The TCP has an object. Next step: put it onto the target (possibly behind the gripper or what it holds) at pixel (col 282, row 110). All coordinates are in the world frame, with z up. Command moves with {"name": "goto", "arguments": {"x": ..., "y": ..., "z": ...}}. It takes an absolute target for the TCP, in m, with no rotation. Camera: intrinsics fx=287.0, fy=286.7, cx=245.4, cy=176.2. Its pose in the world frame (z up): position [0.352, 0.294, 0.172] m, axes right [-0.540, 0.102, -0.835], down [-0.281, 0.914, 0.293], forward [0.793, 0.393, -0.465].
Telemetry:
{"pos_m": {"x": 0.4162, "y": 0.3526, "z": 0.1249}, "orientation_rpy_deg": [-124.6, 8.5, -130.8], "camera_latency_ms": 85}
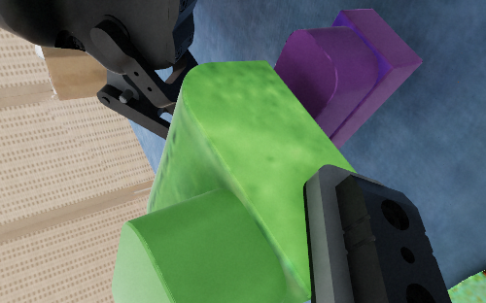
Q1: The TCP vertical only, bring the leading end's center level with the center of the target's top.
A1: {"name": "goto", "arguments": {"x": 0.4162, "y": 0.3526, "z": 0.1069}}
